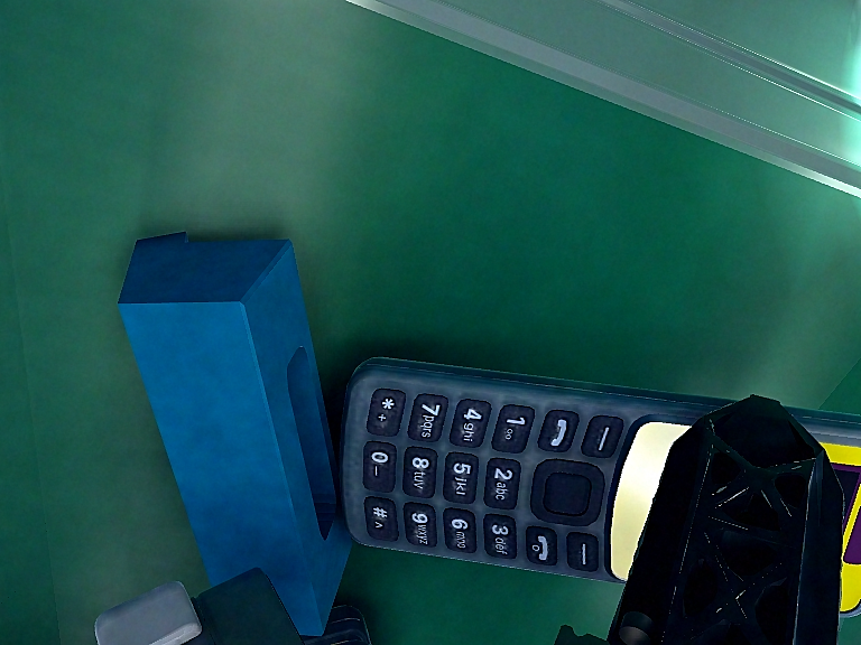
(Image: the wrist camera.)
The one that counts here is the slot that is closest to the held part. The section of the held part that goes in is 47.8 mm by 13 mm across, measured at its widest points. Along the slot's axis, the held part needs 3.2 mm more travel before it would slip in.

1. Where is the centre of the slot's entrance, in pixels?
[314, 445]

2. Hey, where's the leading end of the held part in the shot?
[342, 448]

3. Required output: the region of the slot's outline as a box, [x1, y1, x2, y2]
[287, 347, 336, 538]

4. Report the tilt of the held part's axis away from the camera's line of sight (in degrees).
78°

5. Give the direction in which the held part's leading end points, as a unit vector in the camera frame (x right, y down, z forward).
[-0.99, -0.11, 0.12]

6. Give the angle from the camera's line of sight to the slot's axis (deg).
71°

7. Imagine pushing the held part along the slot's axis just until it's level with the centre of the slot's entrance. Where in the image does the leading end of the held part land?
[329, 448]

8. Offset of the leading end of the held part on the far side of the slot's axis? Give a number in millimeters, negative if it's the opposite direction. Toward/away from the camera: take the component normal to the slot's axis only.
12

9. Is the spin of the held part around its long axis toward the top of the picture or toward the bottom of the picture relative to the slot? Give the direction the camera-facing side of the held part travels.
up

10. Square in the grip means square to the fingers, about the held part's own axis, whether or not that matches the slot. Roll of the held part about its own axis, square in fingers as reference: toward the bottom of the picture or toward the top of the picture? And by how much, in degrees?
up, 11°

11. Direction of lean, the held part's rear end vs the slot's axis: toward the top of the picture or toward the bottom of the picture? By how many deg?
down, 7°

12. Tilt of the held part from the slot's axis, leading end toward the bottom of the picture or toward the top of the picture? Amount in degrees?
up, 7°

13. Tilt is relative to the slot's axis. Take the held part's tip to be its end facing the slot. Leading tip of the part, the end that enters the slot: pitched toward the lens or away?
Toward the lens

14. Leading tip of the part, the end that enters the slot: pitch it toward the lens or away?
Away
